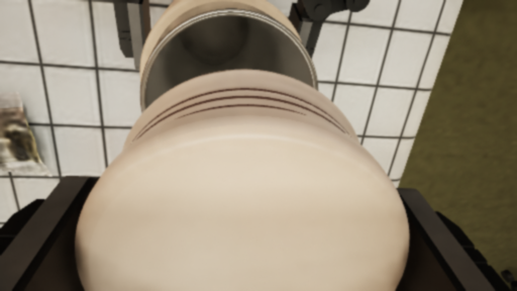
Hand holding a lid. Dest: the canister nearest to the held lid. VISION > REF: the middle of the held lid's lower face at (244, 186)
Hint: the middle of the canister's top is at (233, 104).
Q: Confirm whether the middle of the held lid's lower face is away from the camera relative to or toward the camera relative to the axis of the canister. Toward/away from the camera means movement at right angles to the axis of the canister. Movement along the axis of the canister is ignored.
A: Away
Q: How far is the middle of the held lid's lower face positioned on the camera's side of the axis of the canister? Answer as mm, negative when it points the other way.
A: -13.9
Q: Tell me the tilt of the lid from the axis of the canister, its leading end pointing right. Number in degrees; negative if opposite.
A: 6
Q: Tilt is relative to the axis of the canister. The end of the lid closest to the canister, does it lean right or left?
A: It leans right.
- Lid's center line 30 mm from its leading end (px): (246, 276)
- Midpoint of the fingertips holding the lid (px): (245, 215)
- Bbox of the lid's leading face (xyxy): [120, 69, 362, 270]
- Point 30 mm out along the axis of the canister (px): (244, 148)
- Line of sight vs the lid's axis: 35°
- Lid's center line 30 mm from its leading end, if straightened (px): (262, 273)
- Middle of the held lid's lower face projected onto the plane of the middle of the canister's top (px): (235, 143)
